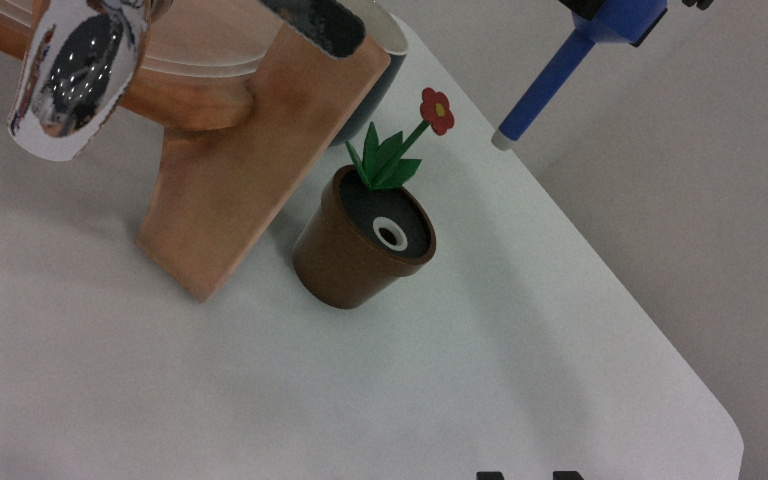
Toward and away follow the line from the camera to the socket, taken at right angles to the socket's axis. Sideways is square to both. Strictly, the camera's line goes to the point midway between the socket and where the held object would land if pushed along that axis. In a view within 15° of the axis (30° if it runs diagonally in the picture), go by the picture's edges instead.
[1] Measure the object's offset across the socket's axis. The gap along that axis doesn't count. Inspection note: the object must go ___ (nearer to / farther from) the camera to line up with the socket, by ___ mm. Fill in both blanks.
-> Nearer to, 7 mm
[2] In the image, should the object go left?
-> Yes
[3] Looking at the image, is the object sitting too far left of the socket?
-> No
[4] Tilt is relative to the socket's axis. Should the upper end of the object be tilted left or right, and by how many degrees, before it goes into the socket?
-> Right, 7 degrees
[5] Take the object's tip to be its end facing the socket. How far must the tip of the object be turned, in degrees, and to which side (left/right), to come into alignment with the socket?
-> 7 degrees, left
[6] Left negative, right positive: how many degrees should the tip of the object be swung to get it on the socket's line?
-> -7°
